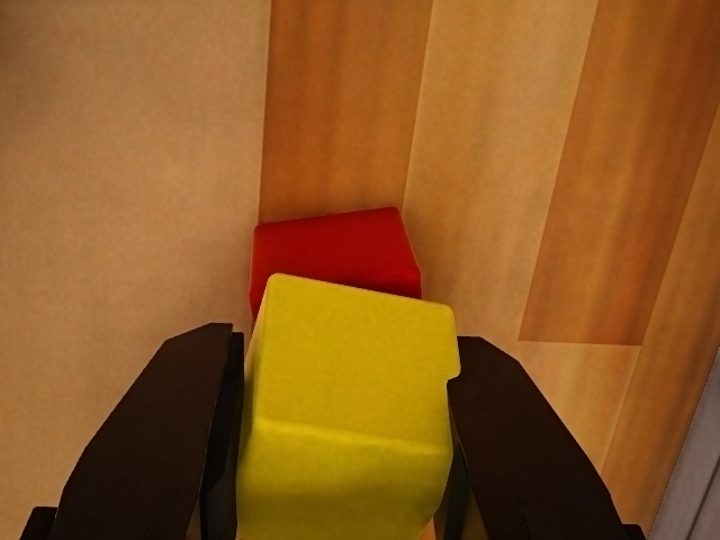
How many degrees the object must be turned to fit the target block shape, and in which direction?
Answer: 20.5° counterclockwise
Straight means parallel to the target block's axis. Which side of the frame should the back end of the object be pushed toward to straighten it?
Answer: Right
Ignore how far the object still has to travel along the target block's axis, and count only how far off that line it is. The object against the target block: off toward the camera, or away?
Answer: toward the camera
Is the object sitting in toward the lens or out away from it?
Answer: in
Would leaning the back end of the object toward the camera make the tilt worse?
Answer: No
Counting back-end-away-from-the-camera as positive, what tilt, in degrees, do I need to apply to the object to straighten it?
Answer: -14.1 degrees
